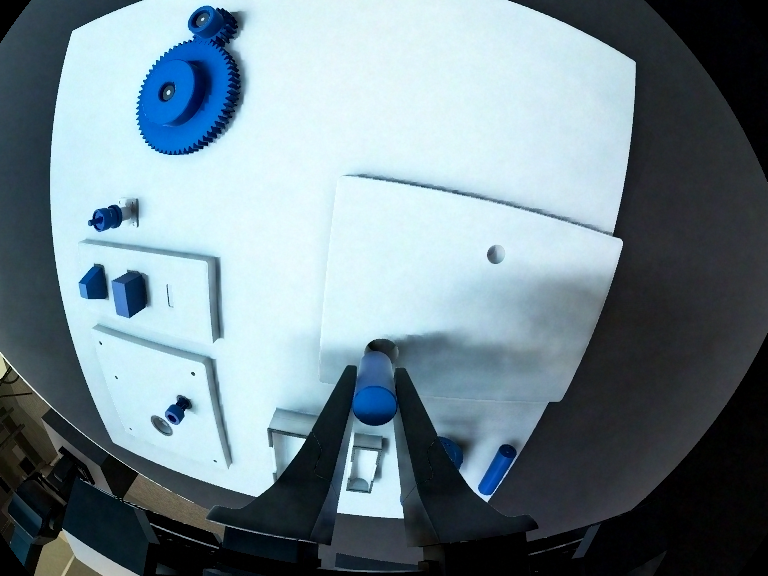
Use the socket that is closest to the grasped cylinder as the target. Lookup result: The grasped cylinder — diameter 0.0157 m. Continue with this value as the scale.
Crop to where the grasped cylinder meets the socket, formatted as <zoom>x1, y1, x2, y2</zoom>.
<zoom>290, 290, 490, 490</zoom>
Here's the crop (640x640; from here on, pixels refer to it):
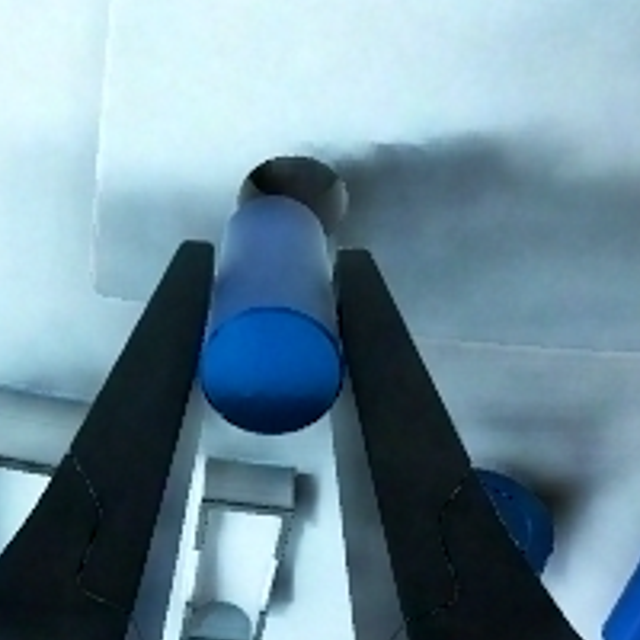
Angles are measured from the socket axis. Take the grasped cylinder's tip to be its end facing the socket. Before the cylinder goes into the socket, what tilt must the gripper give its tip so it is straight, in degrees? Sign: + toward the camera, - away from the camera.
+17°
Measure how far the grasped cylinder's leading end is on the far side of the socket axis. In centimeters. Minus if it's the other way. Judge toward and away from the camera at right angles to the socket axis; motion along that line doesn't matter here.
0.50
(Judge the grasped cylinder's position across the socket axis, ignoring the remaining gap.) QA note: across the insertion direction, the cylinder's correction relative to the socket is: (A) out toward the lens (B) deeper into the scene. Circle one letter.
A
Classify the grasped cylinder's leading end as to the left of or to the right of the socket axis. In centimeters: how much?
0.27 cm left
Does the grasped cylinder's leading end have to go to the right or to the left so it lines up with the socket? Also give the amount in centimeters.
0.27 cm right
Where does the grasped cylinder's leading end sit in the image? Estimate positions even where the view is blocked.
[274, 243]
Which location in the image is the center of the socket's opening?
[292, 203]
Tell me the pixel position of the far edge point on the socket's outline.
[291, 247]
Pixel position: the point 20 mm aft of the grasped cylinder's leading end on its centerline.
[273, 286]
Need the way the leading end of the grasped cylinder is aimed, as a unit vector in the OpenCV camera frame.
[-0.02, -0.05, 1.00]
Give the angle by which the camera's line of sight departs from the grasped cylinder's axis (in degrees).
17
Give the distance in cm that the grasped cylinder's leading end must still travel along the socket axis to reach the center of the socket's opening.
0.41 cm
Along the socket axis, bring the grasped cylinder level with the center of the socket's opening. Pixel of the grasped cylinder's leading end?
[274, 228]
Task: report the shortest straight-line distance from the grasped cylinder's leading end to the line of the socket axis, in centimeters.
0.57
